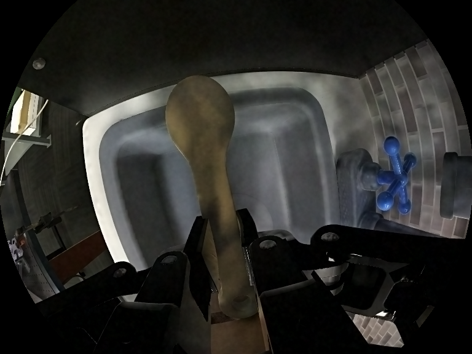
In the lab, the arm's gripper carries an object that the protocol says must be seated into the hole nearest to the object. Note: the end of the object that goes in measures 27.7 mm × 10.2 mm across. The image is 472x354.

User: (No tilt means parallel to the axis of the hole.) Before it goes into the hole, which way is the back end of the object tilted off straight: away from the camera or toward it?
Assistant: The back end is tilted 8° away from the camera.

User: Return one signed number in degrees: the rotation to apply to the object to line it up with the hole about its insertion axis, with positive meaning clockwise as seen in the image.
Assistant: 4

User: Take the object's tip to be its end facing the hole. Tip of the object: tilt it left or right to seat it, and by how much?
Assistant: Right by 3°

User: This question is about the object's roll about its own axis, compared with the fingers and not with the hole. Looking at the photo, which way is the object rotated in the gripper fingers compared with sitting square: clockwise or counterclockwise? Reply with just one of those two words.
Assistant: counterclockwise

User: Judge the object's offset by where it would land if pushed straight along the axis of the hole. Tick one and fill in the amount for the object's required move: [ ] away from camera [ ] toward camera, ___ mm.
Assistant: Away from camera, 5.7 mm

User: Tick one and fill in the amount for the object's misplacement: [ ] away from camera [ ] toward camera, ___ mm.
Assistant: Toward camera, 5.7 mm

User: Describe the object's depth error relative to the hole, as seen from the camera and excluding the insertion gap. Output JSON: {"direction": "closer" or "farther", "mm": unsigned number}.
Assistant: {"direction": "closer", "mm": 5.7}

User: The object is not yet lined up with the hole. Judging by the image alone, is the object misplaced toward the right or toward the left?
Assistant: Toward the right

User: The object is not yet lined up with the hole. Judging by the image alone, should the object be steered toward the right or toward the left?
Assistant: Toward the left
